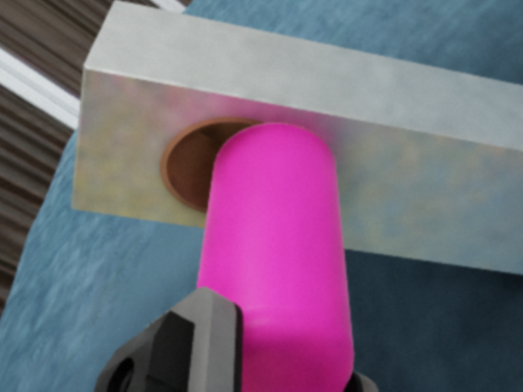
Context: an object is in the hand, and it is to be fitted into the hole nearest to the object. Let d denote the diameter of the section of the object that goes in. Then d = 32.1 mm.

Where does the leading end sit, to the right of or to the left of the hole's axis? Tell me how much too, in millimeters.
11.7 mm right
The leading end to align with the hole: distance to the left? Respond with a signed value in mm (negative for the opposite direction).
11.7
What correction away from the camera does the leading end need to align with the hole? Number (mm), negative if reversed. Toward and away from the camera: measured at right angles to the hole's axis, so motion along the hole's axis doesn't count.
1.2
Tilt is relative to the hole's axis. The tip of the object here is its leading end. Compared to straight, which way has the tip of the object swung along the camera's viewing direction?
Away from the camera
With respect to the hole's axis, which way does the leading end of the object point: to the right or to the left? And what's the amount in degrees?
1 degree right
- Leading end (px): (274, 171)
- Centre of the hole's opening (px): (230, 170)
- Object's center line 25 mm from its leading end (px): (277, 248)
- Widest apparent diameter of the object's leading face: 122 px
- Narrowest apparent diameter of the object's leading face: 94 px
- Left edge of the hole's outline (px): (166, 170)
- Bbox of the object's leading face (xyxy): [213, 121, 335, 216]
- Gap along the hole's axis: 1.8 mm
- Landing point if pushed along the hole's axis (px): (274, 166)
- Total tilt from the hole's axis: 4 degrees
